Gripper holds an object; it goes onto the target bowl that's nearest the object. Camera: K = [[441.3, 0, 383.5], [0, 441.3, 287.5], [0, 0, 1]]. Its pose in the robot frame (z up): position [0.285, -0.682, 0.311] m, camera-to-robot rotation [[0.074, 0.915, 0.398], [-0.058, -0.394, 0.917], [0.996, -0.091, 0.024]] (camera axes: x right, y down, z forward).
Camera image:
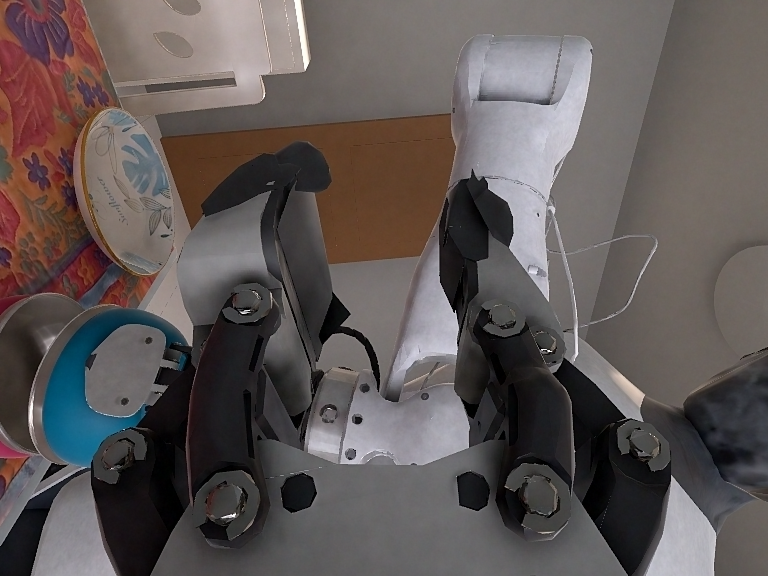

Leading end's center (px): (94, 381)
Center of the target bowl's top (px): (57, 371)
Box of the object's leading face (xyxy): [27, 303, 142, 464]
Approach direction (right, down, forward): [-1.00, 0.09, -0.02]
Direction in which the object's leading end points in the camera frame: [-0.99, -0.14, 0.05]
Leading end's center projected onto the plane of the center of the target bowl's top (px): (63, 384)
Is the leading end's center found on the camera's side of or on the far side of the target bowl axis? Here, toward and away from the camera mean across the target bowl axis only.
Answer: Far side
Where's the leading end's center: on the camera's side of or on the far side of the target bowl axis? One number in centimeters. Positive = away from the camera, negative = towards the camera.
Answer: 0.62
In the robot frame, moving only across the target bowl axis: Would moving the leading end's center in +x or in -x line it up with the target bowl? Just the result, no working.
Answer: -x
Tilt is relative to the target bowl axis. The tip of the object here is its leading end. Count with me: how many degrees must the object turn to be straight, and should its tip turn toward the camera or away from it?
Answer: 2 degrees, toward the camera.
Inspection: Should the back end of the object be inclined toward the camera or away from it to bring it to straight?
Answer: The back end should be inclined 2° away from the camera.
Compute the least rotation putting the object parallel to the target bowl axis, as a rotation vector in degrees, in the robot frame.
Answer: [-9, -11, 0]
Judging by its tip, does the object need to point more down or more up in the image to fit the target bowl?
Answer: down
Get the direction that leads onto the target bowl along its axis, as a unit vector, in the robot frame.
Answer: [0.00, 0.00, -1.00]
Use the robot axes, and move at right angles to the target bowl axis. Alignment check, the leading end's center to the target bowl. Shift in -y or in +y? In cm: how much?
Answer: 0.00 cm
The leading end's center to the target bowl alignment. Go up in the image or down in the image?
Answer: Up
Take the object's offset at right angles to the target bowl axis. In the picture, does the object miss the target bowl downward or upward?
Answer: It misses downward in the picture.
